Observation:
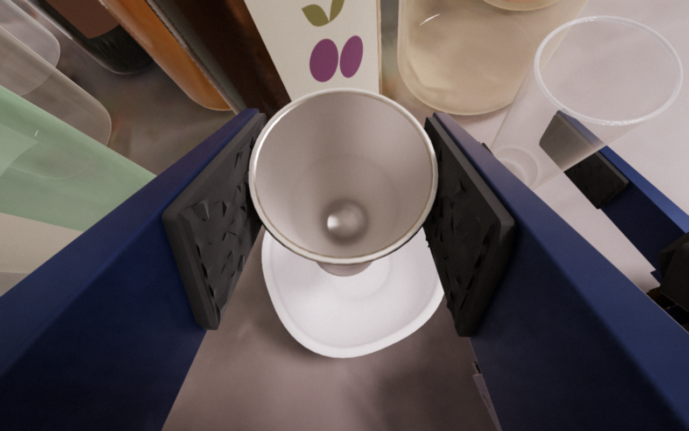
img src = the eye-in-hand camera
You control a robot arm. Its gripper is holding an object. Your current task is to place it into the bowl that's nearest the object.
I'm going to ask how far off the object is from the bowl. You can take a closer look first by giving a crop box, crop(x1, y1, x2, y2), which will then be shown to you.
crop(140, 51, 520, 431)
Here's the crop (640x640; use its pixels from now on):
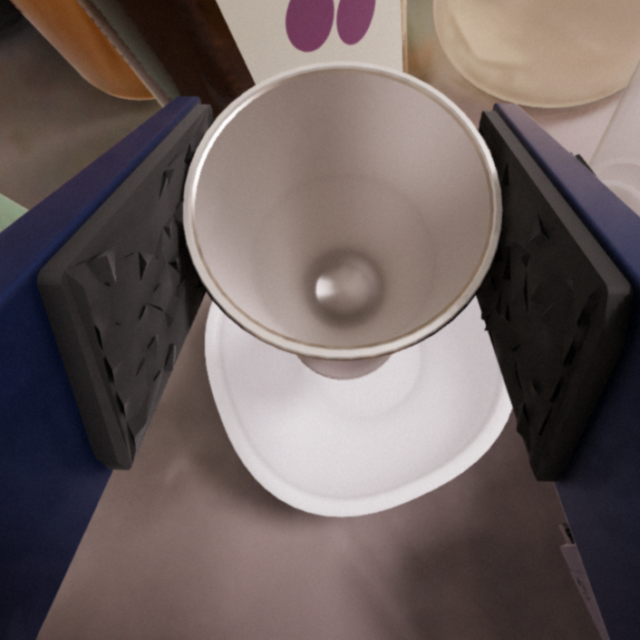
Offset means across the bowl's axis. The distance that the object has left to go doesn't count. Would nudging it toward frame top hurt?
Yes
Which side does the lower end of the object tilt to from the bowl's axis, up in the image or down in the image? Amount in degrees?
Up, 1.4 degrees
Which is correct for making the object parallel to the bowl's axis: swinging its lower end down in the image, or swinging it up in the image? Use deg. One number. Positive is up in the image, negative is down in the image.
-1.4
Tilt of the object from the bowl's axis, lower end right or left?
Left
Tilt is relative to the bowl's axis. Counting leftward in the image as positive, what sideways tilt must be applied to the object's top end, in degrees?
8.2°
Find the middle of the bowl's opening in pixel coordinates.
(353, 345)
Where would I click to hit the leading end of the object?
(344, 320)
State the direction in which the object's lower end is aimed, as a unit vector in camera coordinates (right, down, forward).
[-0.01, 0.26, 0.97]
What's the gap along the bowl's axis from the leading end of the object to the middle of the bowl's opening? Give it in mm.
Can't tell exactly from nearly end-on: probably 7 to 26 mm. A side view would help.
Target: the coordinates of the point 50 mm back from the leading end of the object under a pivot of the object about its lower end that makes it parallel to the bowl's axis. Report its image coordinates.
(311, 273)
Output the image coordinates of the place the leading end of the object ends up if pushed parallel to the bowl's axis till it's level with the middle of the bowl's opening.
(352, 332)
